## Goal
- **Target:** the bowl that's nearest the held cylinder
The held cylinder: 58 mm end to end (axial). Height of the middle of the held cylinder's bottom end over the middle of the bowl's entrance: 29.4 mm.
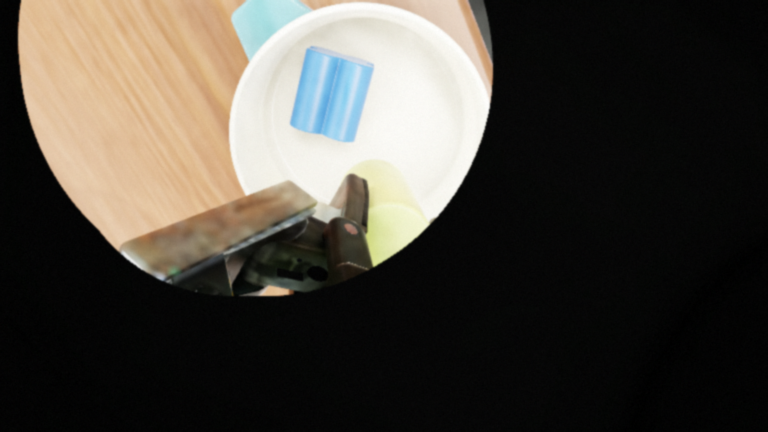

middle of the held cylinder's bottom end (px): (373, 192)
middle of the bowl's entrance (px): (362, 144)
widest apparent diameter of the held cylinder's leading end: 70 px
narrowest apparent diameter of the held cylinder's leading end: 66 px
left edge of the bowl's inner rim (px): (234, 144)
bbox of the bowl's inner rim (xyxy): [234, 9, 488, 258]
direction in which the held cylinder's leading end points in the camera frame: [-0.11, -0.34, 0.93]
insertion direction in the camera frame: [-0.02, -0.35, 0.94]
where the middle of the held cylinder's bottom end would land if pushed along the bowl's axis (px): (373, 173)
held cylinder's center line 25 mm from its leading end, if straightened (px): (373, 212)

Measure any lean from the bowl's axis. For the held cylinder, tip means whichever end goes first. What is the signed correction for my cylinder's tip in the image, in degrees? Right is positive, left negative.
5.4°

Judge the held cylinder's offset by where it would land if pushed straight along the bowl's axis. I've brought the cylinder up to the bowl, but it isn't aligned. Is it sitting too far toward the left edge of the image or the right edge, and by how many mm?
The right edge, 5 mm

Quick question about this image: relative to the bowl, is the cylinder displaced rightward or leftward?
It's displaced rightward.

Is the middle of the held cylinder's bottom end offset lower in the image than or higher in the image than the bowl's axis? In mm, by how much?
14 mm lower
